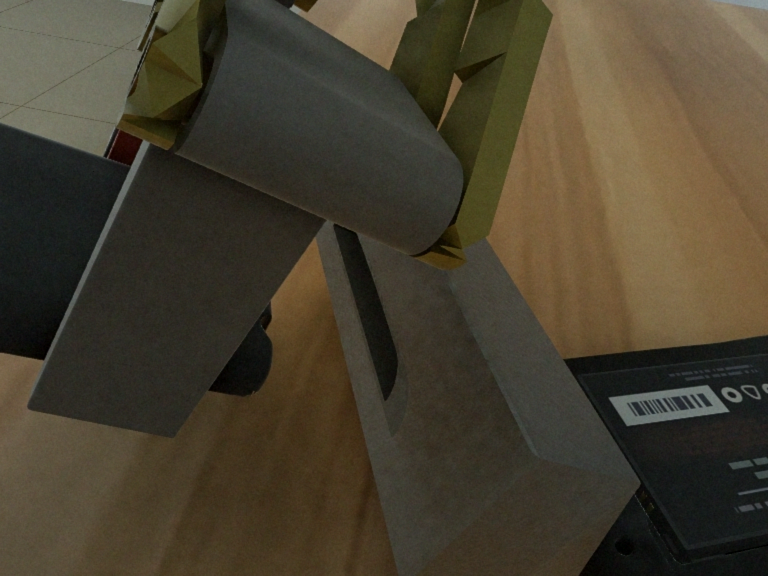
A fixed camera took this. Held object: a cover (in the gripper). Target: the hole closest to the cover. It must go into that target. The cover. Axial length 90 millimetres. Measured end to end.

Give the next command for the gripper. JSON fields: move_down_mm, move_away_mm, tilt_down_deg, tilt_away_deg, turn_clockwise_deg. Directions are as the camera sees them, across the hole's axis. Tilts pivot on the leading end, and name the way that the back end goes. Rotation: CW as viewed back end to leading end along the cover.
{"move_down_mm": -7.1, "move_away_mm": -3.4, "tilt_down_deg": -3, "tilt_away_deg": -2, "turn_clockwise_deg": 0}
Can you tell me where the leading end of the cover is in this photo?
(267,285)
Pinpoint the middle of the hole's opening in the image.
(362,286)
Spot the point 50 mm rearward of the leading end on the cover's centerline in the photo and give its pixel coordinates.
(22,216)
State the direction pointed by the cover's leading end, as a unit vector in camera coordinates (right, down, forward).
[0.85, 0.26, 0.46]
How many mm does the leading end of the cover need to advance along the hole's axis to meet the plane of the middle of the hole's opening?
21.7 mm
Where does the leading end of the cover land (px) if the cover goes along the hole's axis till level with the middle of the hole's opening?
(347,312)
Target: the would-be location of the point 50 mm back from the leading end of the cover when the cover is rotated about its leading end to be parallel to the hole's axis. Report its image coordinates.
(25,203)
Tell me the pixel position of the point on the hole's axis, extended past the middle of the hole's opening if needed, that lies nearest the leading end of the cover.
(282,257)
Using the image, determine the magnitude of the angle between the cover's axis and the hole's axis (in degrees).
3.6 degrees
